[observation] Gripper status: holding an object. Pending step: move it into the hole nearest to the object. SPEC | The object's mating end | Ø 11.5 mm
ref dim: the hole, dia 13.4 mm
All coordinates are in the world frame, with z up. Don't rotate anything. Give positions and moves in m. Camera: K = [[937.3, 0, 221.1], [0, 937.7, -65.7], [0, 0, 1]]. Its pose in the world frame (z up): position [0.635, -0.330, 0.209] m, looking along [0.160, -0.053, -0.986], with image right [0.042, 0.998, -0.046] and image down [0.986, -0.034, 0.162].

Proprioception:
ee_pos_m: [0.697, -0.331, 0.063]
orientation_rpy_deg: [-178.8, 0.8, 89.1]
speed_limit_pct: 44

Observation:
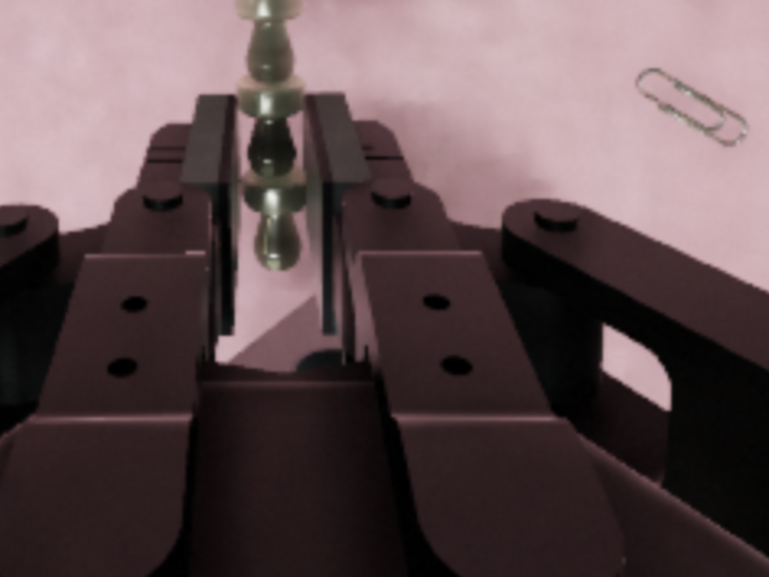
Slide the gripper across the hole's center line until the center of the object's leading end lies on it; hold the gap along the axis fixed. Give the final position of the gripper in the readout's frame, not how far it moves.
[0.697, -0.322, 0.061]

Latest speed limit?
44%

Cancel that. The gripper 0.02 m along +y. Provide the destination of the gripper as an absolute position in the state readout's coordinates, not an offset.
[0.697, -0.311, 0.063]
